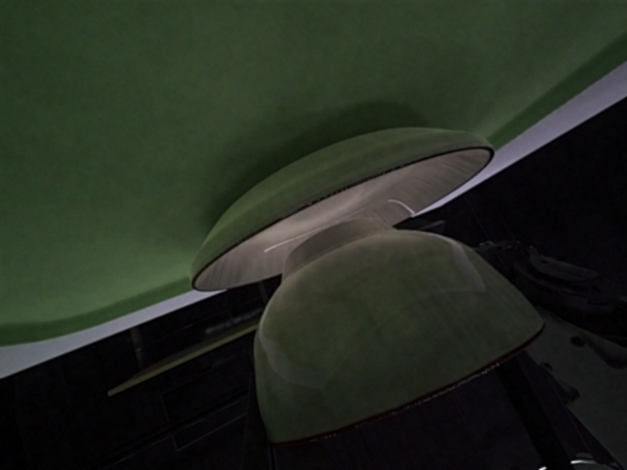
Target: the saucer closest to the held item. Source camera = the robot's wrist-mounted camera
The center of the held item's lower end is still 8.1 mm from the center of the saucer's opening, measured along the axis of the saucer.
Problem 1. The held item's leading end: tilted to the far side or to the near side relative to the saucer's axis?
Far side

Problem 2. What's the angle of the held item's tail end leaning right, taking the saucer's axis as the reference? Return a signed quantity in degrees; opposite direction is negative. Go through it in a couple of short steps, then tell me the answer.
Leading end at (334, 248)
50 mm back along its center line: (376, 340)
If it were straight, that would be at (374, 337)
The difference has a component of 1.6 px right
At about 2.07 px/mm, that's 1.6 / 2.07 = 0.8 mm
Its tail end leans asin(0.8 / 50) = 1° that way, so its leading end points left
So: 1

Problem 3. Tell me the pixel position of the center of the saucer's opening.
(340, 235)

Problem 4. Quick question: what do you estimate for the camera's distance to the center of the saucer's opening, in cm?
17.0 cm

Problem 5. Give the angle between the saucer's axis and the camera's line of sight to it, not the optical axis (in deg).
82 deg

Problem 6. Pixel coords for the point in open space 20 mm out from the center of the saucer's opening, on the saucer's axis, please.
(354, 264)

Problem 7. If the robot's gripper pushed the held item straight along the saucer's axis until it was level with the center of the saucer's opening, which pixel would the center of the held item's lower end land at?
(328, 234)

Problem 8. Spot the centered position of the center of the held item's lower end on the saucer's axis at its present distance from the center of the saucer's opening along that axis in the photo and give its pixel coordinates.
(346, 247)
